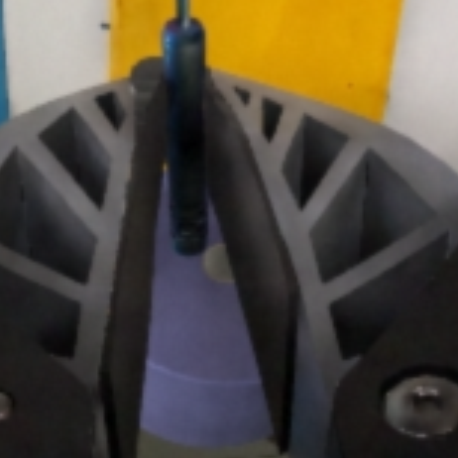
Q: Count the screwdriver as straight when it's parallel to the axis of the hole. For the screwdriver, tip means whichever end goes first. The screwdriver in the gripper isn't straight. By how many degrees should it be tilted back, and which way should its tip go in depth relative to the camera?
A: 10°, tip away from the camera
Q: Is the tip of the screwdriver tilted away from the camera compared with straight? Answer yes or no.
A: no
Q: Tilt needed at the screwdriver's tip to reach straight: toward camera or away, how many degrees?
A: Away, 10°
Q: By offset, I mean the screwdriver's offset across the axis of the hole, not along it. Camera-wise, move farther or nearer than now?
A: Farther
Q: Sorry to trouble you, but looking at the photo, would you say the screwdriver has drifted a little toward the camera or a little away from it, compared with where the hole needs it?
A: toward
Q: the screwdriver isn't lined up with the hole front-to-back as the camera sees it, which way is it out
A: forward, toward the camera
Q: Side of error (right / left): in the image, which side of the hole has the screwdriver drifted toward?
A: Left
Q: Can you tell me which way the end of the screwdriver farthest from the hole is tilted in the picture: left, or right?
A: Left
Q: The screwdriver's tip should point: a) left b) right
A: a
